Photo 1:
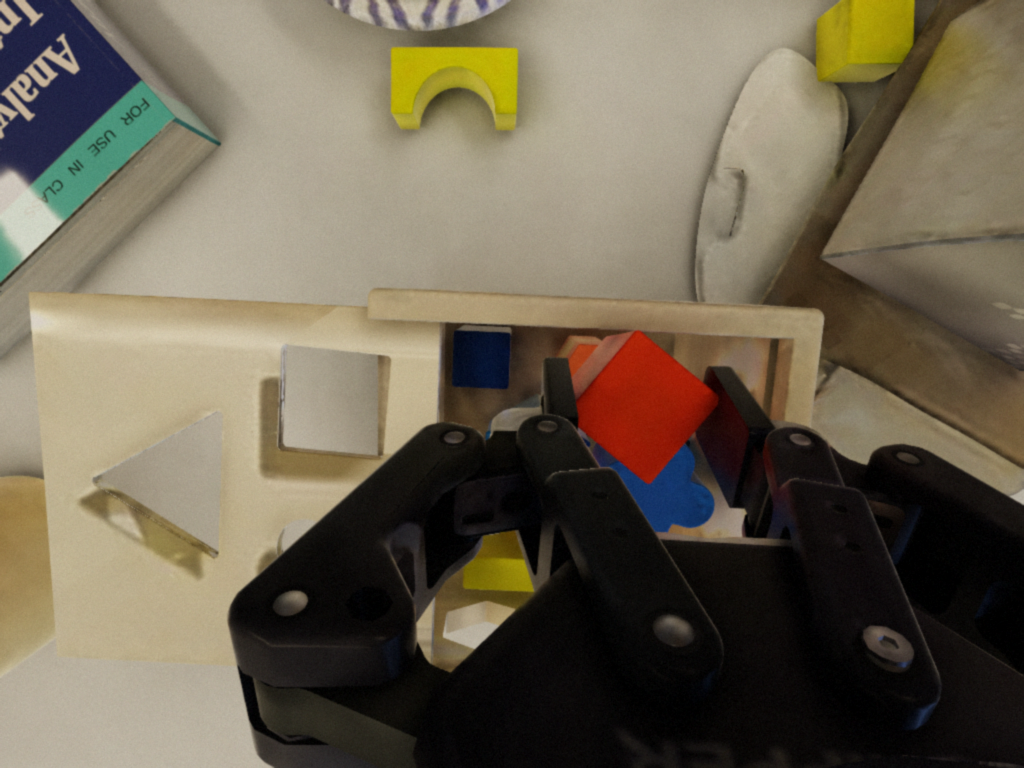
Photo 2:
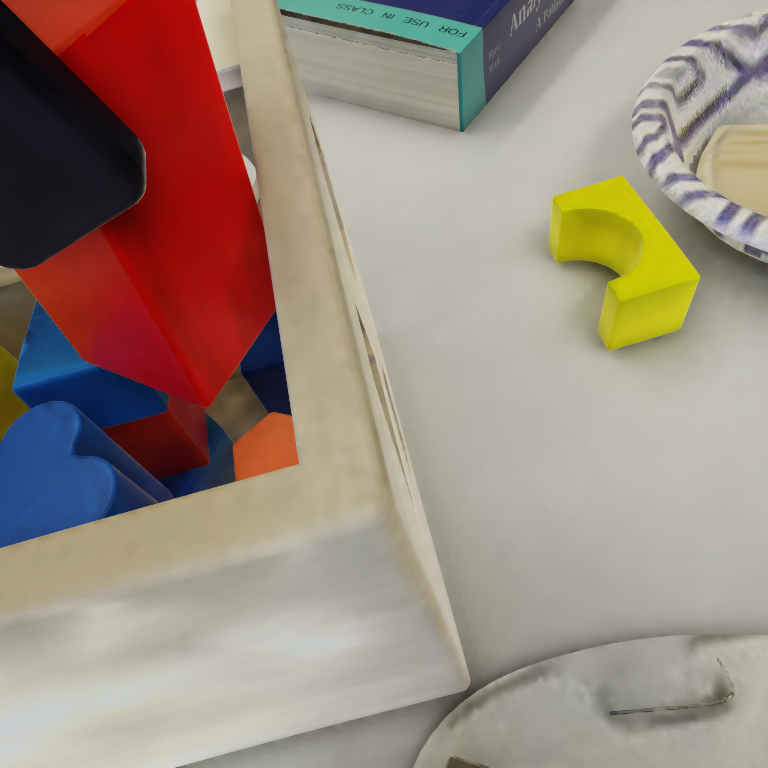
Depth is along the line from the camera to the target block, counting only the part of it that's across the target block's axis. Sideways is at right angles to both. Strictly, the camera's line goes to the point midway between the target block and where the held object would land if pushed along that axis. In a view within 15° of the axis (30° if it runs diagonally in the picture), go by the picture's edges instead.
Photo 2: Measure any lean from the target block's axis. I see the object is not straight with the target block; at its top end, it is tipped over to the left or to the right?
It is tipped to the right.
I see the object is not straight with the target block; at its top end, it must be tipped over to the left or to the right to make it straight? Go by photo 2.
It must be tipped to the left.
